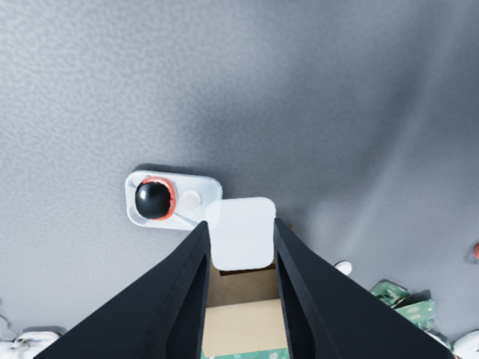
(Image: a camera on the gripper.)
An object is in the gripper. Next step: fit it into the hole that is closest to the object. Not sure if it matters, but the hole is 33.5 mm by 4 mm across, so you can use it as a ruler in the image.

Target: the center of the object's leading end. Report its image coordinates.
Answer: (243, 268)

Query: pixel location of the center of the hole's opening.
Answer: (250, 269)

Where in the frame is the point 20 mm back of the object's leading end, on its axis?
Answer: (242, 242)

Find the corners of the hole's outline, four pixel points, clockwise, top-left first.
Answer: (219, 270), (280, 262), (282, 268), (218, 276)

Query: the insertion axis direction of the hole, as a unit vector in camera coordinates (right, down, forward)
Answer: [0.14, 0.88, 0.45]

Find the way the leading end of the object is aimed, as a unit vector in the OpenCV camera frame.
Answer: [0.04, 0.82, 0.57]

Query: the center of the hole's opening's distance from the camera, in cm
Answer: 14.2 cm

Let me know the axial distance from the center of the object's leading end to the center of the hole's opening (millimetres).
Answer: 2

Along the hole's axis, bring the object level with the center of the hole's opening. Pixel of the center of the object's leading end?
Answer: (243, 270)

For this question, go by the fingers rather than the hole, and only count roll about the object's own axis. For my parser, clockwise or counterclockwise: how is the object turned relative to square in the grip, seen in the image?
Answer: counterclockwise

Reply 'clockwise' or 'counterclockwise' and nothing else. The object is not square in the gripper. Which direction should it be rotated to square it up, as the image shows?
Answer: clockwise

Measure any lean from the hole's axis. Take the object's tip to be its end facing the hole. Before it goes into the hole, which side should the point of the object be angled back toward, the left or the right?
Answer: It should be angled back toward the right.

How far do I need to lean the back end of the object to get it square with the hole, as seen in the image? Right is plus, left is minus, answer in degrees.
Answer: -4.8°

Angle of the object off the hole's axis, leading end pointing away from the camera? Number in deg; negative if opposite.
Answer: 8.3

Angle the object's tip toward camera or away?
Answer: toward

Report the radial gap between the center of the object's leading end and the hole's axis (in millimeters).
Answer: 3
